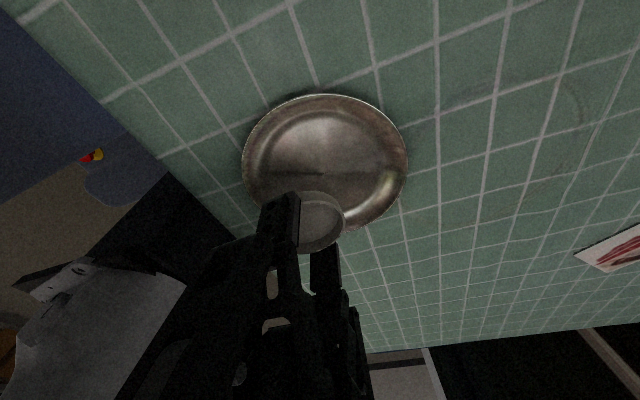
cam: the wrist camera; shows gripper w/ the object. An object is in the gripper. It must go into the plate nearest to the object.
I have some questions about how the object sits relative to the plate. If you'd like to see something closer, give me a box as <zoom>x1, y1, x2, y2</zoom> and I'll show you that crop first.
<zoom>180, 20, 480, 320</zoom>
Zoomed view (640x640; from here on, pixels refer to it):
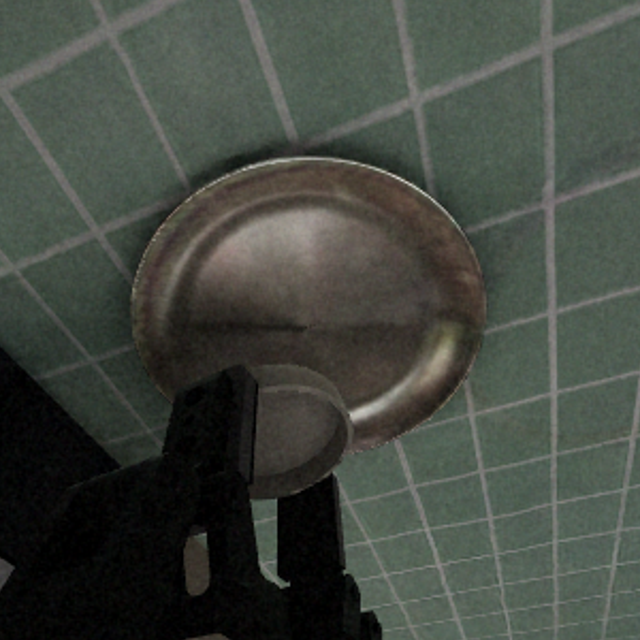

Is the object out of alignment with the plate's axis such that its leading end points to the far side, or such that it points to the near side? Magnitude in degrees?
1° to the far side

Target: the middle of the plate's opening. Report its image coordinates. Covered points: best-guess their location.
[306, 346]

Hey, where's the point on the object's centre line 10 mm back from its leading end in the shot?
[275, 445]

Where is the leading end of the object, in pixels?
[269, 425]

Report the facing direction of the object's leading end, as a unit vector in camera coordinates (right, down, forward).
[-0.23, -0.62, 0.75]

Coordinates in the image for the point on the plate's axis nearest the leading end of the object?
[308, 411]

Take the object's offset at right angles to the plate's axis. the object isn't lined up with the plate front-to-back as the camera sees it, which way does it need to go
forward, toward the camera

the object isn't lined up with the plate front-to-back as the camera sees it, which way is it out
back, away from the camera

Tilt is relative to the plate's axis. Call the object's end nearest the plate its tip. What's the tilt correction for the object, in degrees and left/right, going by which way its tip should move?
13° right

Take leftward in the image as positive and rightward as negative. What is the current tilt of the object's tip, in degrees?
13°

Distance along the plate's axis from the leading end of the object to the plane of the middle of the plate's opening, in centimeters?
3.82 cm

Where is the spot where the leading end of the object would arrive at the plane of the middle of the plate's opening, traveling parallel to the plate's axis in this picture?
[273, 358]

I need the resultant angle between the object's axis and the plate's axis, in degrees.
13
